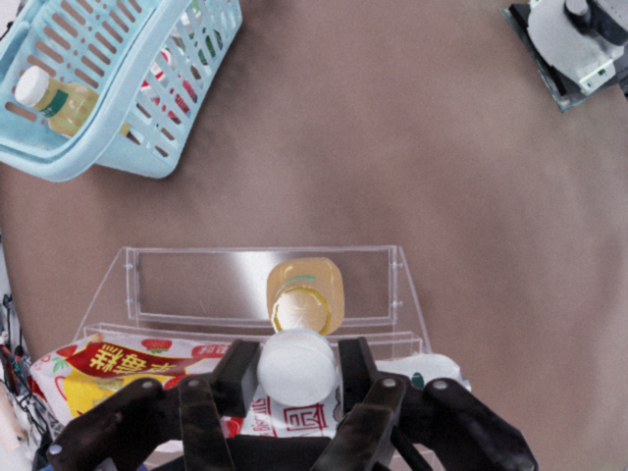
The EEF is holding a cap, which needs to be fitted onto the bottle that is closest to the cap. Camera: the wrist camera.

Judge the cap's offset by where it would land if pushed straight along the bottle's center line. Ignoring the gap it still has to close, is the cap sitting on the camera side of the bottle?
No
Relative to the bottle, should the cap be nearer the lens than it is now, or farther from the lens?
Nearer
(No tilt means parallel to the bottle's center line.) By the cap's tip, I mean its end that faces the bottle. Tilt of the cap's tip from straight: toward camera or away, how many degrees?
Toward, 12°
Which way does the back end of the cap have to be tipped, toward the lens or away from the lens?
Toward the lens
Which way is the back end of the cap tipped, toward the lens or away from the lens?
Away from the lens
